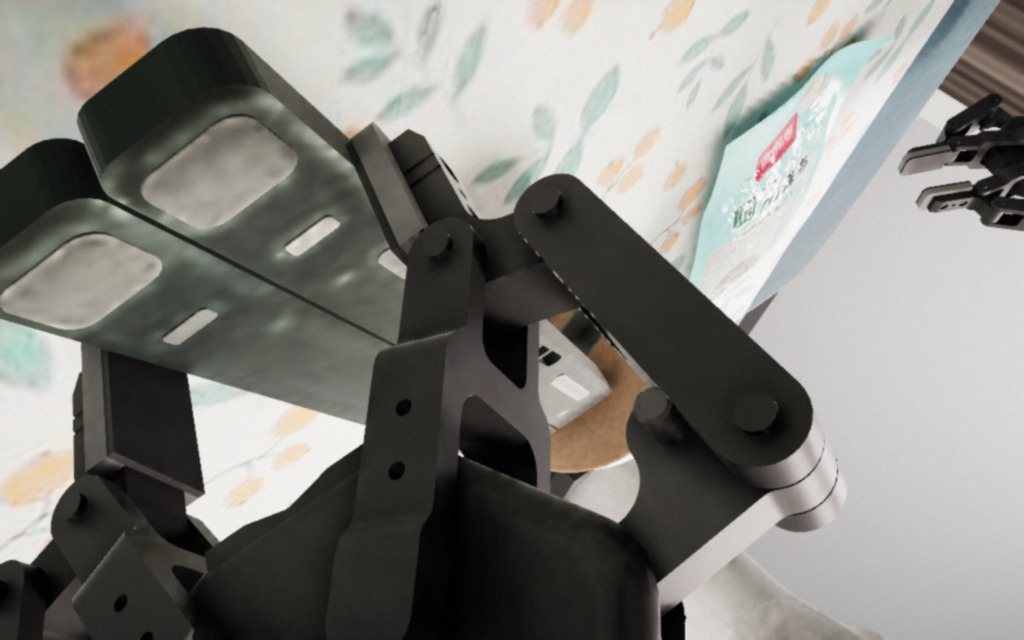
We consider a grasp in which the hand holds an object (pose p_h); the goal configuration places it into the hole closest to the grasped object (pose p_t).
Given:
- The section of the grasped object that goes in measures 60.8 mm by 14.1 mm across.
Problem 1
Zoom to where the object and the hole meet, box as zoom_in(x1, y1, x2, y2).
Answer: zoom_in(130, 130, 640, 640)
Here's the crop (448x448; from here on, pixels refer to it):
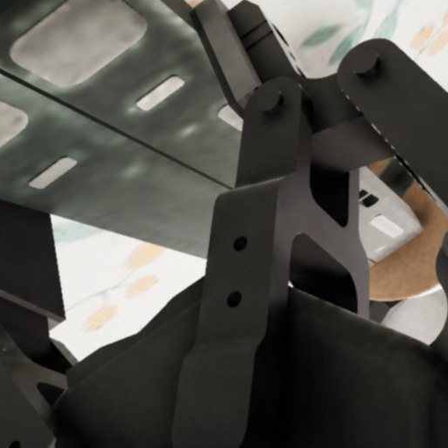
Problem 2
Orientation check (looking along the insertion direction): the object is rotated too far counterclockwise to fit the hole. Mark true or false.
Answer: False
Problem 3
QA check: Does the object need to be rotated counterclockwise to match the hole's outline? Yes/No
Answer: Yes
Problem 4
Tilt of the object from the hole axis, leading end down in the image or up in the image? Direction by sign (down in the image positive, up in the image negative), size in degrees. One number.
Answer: 9
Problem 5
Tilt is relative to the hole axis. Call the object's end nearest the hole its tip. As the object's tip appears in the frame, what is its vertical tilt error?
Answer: Tip tilted down
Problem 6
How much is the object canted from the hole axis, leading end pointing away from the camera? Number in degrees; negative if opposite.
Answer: 4
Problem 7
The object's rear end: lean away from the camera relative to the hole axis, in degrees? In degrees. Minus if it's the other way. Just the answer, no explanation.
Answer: -4
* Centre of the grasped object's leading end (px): (369, 251)
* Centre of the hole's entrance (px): (381, 196)
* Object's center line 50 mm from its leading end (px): (339, 235)
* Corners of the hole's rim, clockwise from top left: (409, 141), (430, 160), (354, 250), (334, 230)
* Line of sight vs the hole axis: 21°
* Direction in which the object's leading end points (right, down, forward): [0.32, 0.25, 0.91]
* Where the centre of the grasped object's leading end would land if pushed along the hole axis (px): (373, 251)
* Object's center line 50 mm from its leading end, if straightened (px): (330, 251)
